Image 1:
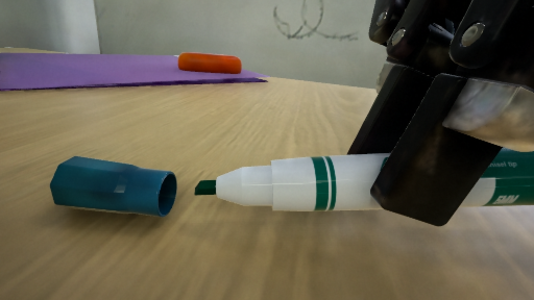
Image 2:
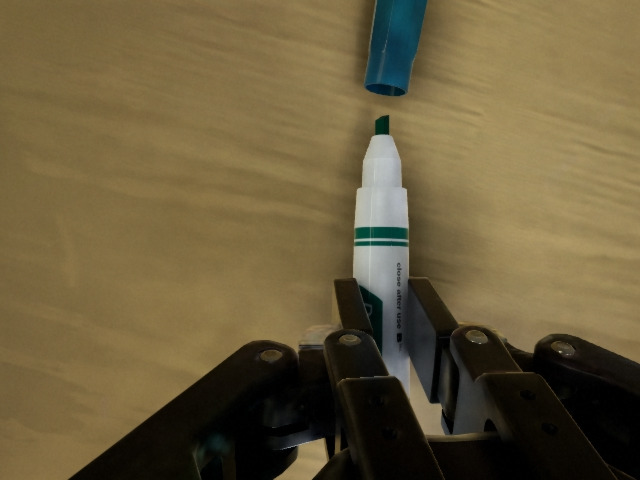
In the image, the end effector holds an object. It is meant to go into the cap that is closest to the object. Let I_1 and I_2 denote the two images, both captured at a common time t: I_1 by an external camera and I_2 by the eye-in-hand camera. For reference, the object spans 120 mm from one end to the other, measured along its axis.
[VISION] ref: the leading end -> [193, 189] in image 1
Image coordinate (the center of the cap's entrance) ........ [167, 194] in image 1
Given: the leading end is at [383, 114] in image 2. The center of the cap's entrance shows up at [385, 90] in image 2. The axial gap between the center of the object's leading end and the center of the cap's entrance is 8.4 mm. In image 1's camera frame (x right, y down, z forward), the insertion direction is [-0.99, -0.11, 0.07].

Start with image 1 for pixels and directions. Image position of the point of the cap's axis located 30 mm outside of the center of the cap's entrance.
[260, 205]
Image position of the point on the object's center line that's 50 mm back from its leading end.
[350, 183]
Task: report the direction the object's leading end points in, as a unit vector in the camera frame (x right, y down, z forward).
[-1.00, 0.03, -0.03]
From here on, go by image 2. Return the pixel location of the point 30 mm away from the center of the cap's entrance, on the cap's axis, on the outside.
[369, 181]
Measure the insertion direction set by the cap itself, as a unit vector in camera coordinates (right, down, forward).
[0.17, -0.99, -0.03]
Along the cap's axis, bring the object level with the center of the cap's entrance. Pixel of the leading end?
[388, 88]
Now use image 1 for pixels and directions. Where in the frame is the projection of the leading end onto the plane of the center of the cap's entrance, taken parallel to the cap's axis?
[167, 186]
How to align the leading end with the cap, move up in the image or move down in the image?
down
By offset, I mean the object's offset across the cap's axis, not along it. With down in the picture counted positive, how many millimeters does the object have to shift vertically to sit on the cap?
2 mm
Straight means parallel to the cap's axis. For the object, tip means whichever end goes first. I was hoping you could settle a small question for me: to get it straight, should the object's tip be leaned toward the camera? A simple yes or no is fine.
No
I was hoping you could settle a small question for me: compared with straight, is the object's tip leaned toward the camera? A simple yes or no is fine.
Yes
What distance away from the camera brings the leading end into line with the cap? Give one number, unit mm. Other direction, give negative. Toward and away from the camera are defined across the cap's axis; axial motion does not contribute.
1
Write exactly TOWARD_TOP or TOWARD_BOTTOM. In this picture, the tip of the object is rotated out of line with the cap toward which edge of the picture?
TOWARD_BOTTOM
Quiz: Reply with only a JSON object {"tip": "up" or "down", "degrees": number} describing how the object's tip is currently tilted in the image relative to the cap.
{"tip": "down", "degrees": 9}
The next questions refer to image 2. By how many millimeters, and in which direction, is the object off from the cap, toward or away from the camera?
3 mm toward the camera
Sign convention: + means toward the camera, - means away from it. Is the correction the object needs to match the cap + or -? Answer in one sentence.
The correction is -.
